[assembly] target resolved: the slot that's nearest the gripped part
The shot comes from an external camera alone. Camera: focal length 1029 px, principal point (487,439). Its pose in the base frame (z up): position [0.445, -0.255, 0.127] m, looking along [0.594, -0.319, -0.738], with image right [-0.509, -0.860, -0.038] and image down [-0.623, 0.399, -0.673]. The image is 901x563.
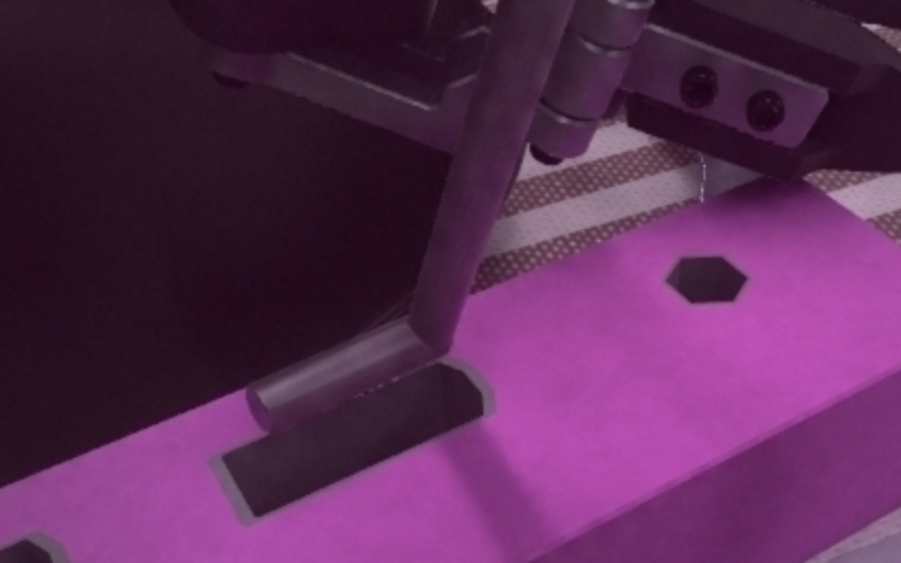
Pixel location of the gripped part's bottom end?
(353,379)
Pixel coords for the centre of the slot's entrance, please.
(359,432)
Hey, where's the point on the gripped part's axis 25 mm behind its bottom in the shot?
(382,252)
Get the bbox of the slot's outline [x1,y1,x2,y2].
[223, 362, 483, 517]
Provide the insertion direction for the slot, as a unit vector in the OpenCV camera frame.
[0.04, 0.67, 0.74]
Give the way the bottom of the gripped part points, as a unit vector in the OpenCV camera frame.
[-0.23, 0.47, 0.85]
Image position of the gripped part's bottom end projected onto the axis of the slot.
(354,403)
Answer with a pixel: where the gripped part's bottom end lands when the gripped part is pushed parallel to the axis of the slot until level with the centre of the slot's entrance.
(359,408)
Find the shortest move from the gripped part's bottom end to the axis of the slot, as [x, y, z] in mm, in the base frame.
[-3.8, 1.8, 0.0]
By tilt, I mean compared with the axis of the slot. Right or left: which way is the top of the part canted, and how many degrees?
Right, 12.2 degrees
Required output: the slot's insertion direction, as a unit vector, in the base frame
[0.00, 0.00, -1.00]
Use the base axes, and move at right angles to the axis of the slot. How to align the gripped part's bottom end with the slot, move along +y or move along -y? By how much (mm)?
1.8 mm +y
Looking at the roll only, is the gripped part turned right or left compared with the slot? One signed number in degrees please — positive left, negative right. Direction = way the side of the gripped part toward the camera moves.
-6.1
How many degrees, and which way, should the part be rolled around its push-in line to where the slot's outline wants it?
6.1° clockwise.
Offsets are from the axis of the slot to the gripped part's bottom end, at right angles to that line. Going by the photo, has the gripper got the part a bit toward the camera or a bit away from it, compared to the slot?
A bit away from the camera, 4.2 mm.
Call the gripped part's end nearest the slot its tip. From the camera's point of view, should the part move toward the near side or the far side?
Toward the near side.
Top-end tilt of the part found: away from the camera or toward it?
The top end is tilted 16.6° toward the camera.
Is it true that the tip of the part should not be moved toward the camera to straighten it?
No
